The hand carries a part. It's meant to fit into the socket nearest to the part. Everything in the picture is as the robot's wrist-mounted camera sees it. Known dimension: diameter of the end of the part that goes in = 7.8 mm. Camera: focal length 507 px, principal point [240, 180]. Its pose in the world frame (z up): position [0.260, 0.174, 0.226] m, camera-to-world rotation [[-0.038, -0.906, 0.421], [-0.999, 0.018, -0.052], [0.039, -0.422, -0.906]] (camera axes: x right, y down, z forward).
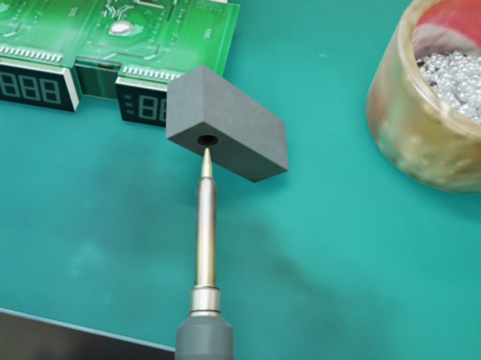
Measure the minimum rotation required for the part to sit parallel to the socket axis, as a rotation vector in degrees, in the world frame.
[0, -1, 1]

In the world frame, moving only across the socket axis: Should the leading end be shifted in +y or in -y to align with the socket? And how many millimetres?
0 mm

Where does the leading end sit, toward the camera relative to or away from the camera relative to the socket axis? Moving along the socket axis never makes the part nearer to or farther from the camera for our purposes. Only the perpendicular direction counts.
Toward

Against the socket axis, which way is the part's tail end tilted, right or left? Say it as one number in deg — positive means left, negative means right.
1

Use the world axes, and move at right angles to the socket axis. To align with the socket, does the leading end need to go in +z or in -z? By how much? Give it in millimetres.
-z, 5 mm
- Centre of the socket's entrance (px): [207, 140]
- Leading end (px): [207, 148]
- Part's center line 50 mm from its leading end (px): [205, 271]
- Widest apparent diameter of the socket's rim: 22 px
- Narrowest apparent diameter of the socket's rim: 11 px
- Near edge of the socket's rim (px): [207, 135]
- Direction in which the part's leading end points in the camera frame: [-0.02, -0.90, 0.43]
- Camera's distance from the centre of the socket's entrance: 21.0 cm
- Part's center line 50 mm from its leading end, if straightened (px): [208, 271]
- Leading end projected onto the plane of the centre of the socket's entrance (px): [206, 134]
